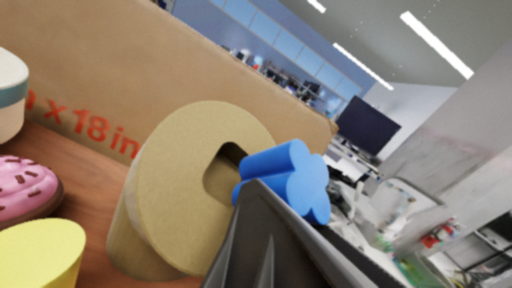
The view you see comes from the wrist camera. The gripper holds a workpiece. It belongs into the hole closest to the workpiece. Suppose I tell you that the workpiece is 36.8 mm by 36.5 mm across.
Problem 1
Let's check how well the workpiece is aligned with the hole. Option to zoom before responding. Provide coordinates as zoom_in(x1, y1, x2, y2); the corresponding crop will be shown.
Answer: zoom_in(200, 90, 360, 250)
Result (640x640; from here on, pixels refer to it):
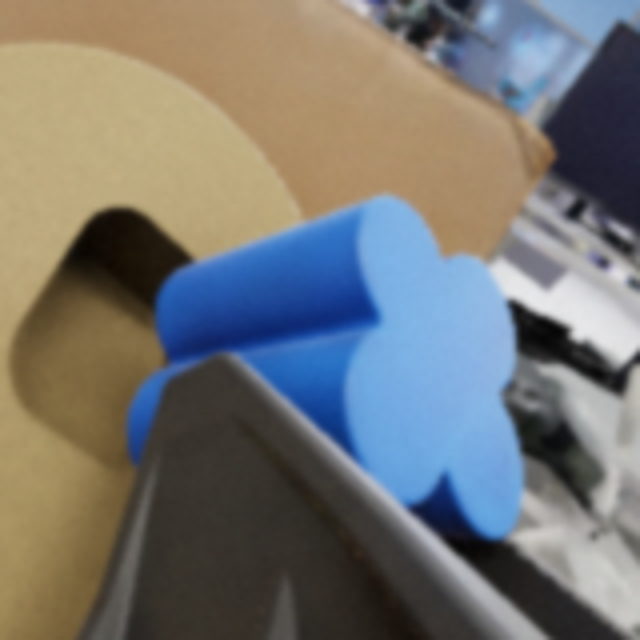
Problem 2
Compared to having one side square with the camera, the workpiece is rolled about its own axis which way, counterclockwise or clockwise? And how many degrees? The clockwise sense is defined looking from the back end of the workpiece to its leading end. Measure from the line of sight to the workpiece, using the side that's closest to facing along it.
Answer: Clockwise, 23 degrees
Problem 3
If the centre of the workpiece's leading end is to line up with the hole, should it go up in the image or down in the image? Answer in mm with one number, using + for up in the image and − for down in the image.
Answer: 10
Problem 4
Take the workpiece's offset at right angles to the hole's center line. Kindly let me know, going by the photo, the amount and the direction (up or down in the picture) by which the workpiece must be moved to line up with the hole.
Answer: Up, 10 mm
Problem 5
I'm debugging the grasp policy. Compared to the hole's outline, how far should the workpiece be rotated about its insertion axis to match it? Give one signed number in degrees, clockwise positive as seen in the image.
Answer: 14°
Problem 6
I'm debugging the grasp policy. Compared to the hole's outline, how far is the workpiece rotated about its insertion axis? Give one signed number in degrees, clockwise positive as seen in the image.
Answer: -14°
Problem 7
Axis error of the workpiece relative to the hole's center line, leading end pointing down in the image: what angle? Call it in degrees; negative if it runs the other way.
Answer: 1
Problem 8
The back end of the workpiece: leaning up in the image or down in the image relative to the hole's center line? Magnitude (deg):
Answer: Up, 1 degree
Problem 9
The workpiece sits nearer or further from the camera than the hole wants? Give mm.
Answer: Further, 13 mm.
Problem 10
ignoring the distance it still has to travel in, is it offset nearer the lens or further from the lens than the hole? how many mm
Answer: further from the lens, 13 mm
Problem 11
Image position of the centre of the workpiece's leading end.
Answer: [230, 390]
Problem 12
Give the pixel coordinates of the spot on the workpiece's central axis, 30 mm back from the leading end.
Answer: [379, 371]
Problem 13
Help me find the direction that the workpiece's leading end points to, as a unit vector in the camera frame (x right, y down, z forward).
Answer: [-0.66, 0.28, 0.70]
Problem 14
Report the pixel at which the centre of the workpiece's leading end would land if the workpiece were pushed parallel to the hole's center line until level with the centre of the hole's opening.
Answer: [209, 392]
